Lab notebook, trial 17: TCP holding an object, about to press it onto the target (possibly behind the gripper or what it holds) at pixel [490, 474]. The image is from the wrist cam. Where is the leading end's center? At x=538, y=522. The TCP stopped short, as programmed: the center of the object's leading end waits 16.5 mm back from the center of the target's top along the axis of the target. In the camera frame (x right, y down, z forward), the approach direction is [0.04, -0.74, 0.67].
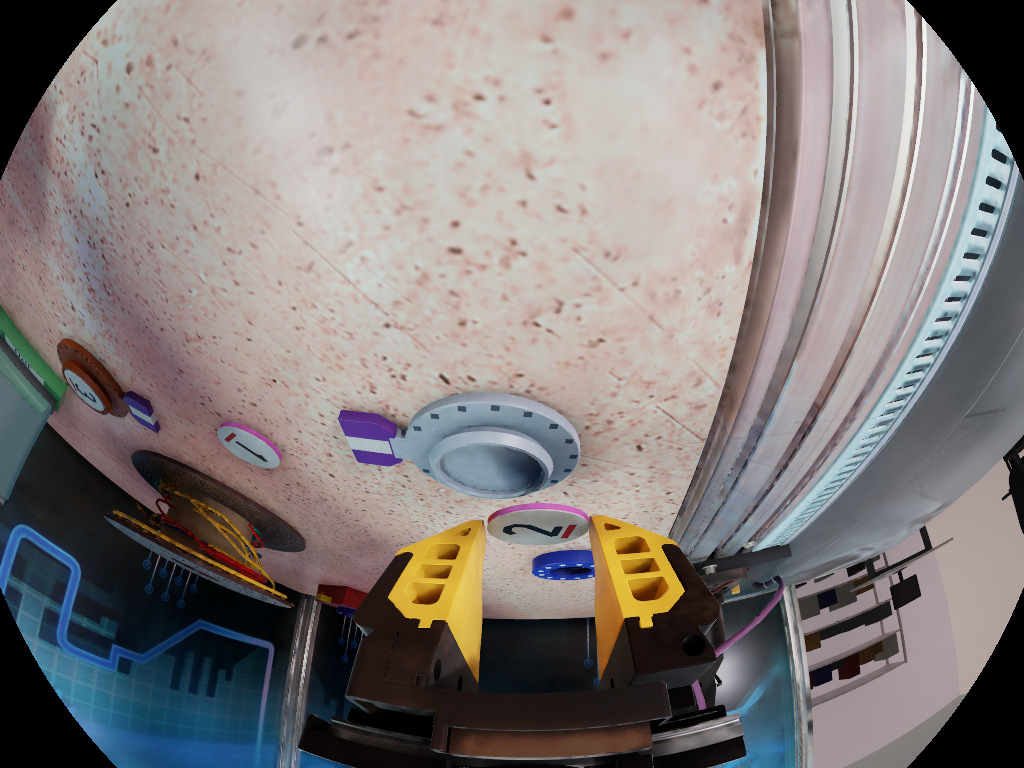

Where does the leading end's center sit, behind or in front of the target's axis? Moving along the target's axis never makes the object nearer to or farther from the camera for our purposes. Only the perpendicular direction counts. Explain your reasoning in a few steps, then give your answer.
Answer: Leading end at x=538, y=522, target at x=490, y=474
Gap along the axis ≈ 16.5 mm
Pushed straight on, it lands at x=538, y=485
Its miss has a component of 9.2 px away from the viewer
Scale that way ≈ 1.13 px/mm
Offset = 9.2 / 1.13 = 8.1 mm
Final answer: behind
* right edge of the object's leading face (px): x=588, y=522
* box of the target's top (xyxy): [431, 442, 550, 499]
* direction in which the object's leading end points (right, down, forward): [0.02, -0.74, 0.67]
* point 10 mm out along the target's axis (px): x=488, y=497
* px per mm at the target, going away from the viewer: 1.2
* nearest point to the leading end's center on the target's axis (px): x=487, y=512
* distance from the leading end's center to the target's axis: 21.4 mm
